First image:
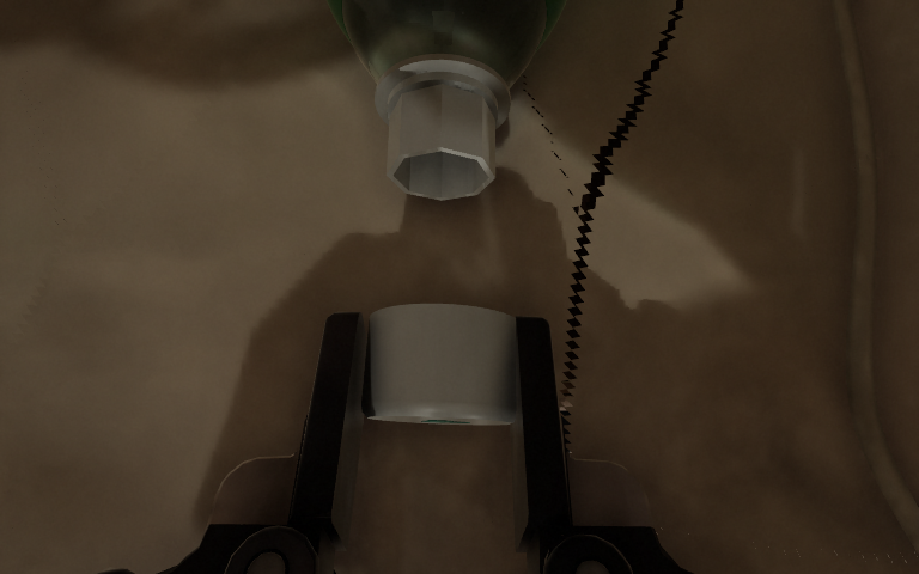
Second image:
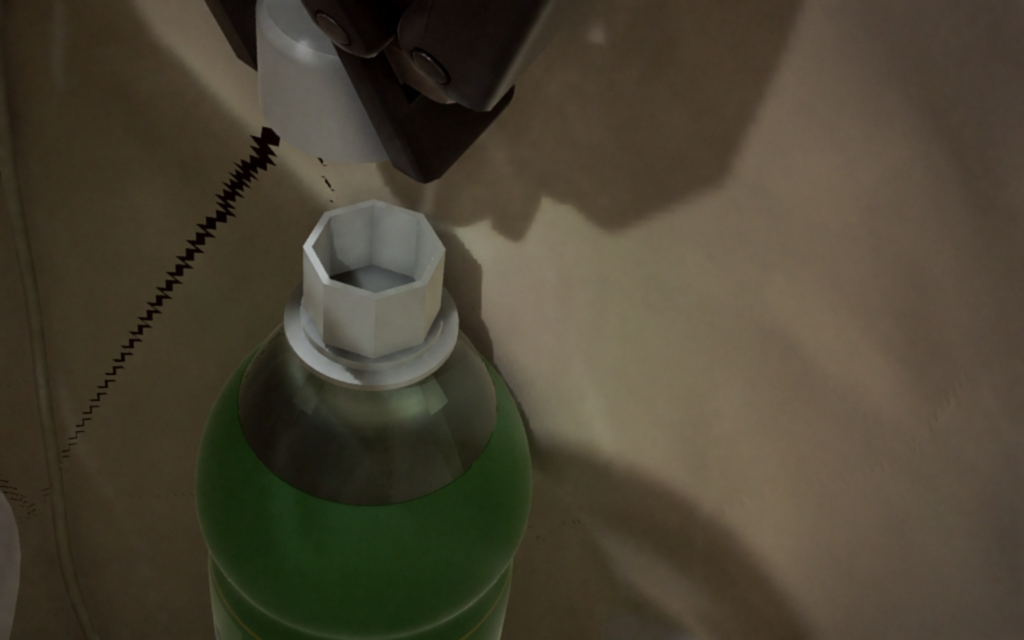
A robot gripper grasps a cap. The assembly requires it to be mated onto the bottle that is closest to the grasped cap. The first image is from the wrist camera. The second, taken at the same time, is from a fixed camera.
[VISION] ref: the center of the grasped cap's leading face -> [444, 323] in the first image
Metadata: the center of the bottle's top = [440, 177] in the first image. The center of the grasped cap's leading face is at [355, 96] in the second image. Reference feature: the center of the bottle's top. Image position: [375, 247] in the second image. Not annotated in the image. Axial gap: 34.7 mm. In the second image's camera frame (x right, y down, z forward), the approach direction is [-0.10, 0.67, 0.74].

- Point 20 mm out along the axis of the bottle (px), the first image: [437, 260]
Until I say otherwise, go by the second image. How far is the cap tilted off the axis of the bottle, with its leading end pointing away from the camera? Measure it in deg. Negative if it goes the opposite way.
2
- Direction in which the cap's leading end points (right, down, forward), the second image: [-0.10, 0.65, 0.75]
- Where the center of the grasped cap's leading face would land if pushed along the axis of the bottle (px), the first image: [449, 168]
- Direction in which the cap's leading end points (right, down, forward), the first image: [0.04, -0.95, 0.30]
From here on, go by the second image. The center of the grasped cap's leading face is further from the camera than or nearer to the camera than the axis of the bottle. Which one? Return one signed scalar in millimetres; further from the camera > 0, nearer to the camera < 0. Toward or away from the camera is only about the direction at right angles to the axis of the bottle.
-1.6
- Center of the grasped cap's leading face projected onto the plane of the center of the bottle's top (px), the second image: [351, 252]
